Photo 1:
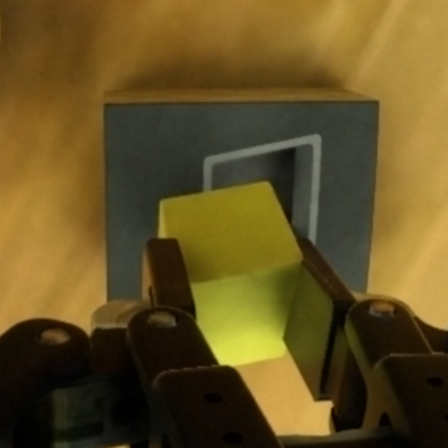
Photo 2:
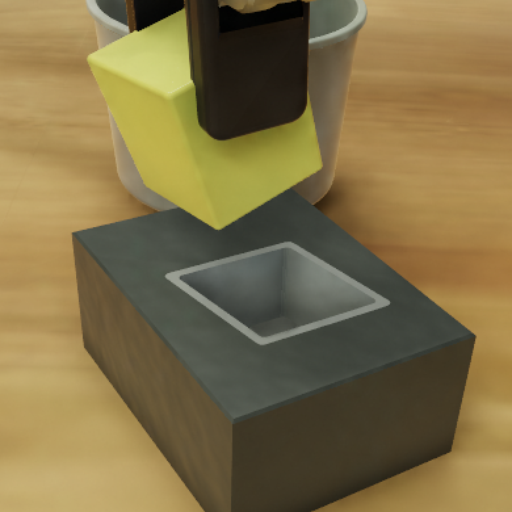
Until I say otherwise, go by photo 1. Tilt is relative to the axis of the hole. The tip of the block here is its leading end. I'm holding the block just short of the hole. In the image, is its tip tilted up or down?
Up

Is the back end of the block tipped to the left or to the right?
right

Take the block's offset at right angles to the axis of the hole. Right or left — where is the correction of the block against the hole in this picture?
Right

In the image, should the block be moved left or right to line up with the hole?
Right

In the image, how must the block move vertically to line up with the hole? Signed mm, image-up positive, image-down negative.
+2 mm

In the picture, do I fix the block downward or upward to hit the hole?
Fix it upward in the picture.

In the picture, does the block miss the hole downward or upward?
It misses downward in the picture.
